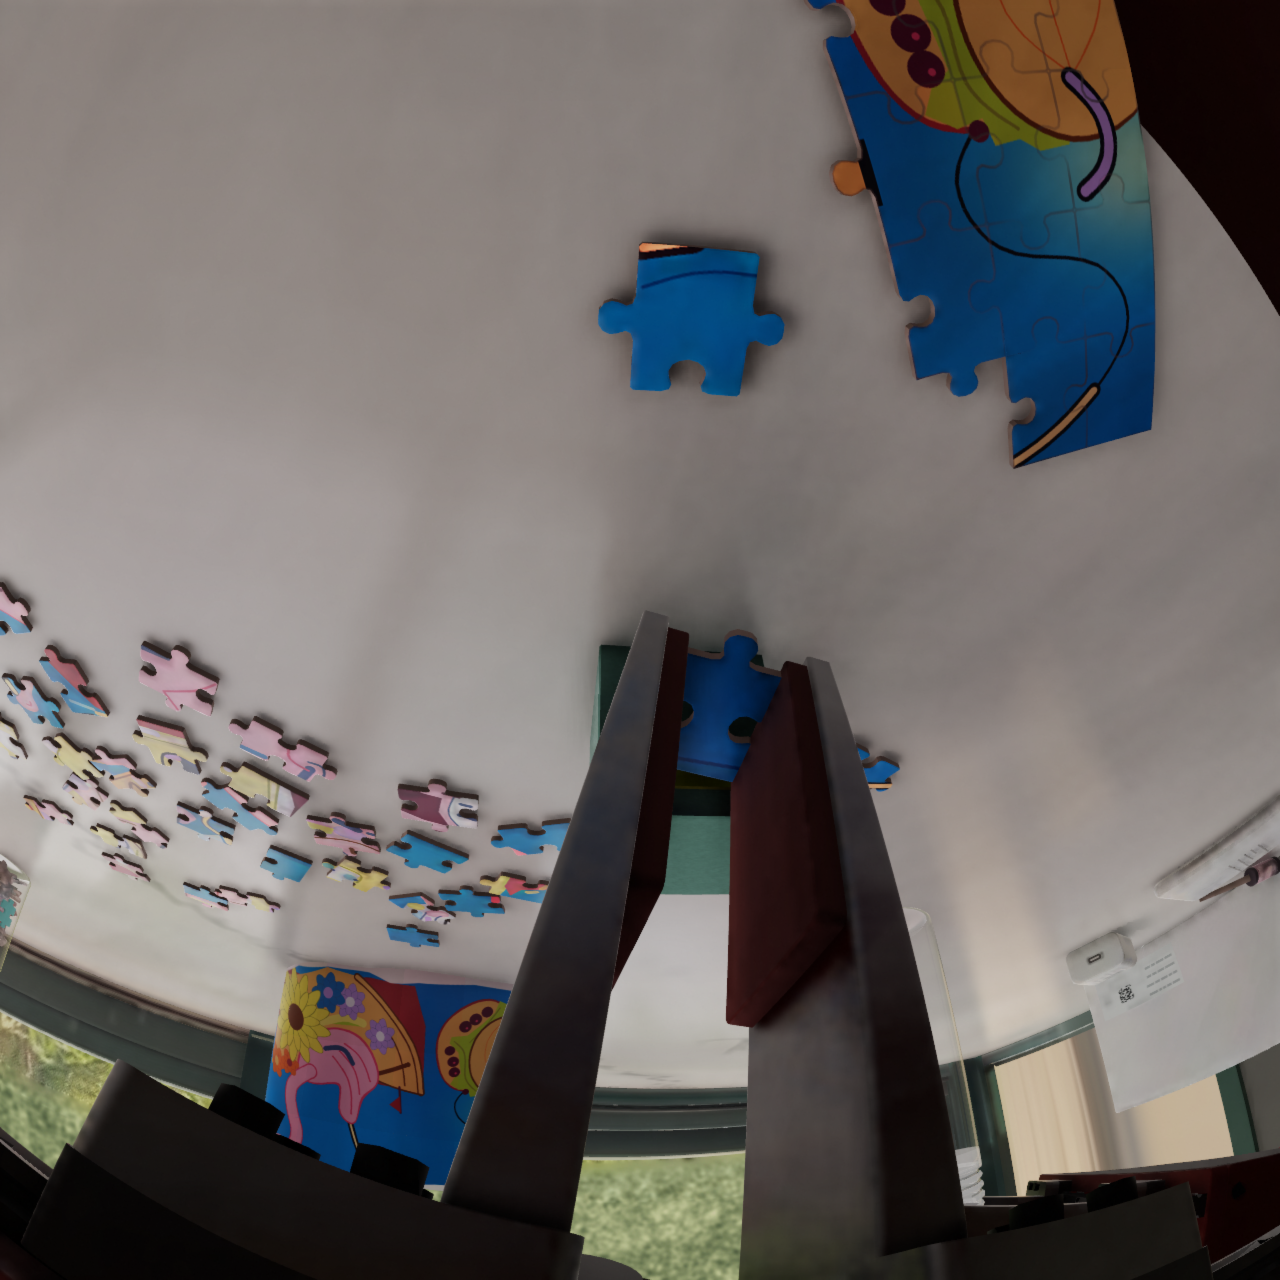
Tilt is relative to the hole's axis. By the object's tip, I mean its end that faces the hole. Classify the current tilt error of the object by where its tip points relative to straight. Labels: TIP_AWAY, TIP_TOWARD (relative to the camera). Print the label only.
TIP_TOWARD
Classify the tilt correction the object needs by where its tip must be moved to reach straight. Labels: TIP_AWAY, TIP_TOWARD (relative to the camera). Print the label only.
TIP_AWAY
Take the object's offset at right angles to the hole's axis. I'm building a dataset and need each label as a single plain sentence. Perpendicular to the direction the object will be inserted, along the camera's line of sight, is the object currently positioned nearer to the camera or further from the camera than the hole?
It is positioned nearer to the camera.
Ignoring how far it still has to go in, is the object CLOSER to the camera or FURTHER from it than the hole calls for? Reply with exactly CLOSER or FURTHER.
CLOSER
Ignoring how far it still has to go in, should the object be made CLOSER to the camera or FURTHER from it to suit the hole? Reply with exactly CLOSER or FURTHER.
FURTHER
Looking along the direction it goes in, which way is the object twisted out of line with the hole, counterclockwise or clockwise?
It's twisted 9° clockwise out of line.
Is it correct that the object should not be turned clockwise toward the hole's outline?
Yes
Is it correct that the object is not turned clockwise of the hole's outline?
No
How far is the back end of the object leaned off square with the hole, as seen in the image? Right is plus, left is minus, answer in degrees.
4°
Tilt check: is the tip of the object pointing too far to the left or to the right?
left
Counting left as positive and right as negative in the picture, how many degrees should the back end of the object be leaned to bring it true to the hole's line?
4°
